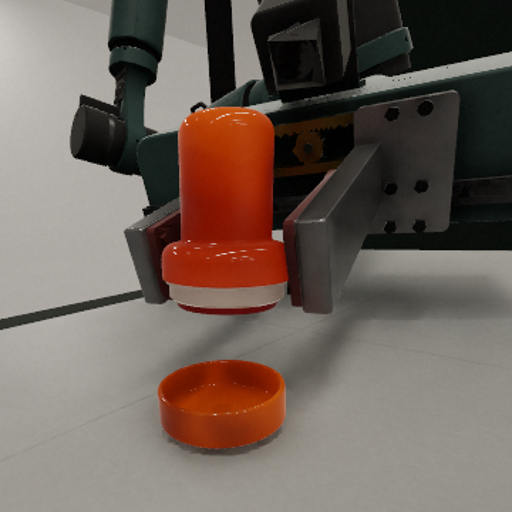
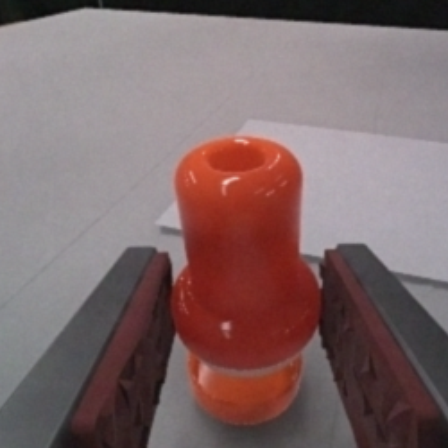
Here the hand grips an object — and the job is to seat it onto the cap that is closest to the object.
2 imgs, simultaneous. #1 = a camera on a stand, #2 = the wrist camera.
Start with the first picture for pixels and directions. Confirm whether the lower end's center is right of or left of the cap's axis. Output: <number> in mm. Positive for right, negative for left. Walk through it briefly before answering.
Lower end at (226, 302), cap at (220, 382)
Gap along the axis ≈ 14.9 mm
Pushed straight on, it lands at (231, 371)
Its miss has a component of 11.3 px right
Scale that way ≈ 4.86 px/mm
Offset = 11.3 / 4.86 = 2.3 mm
Final answer: 2.3

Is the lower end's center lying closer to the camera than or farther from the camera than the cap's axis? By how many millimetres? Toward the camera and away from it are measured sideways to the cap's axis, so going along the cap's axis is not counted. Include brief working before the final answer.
The first picture: lower end at (226, 302), cap at (220, 382)
The second picture: lower end at (247, 329), cap at (245, 354)
Let g be the gap along the axis, d the offset away from the first picture's camera, and s the offset to the right in the first picture
s ≈ 2.3 mm
In the first picture it looks 15.7 mm out along the axis: 0.91 g + 0.41 d - 0.01 s = 15.7
In the second picture it looks 4.7 mm out along the axis: 0.61 g - 0.69 d - 0.38 s = 4.7
Solving: g = 15.0 mm, d = 5.1 mm
Final answer: farther, 5.1 mm

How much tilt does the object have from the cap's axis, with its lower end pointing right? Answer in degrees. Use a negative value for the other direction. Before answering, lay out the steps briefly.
Lower end at (226, 302)
30 mm back along its center line: (226, 146)
If it were straight, that would be at (216, 147)
The difference has a component of 9.4 px right
At about 5.33 px/mm, that's 9.4 / 5.33 = 1.8 mm
Its tail end leans asin(1.8 / 30) = 3° that way, so its lower end points left
Final answer: -3
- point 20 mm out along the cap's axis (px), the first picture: (213, 283)
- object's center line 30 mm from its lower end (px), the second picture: (239, 191)
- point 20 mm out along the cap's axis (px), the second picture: (245, 288)
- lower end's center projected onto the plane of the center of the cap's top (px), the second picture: (247, 377)
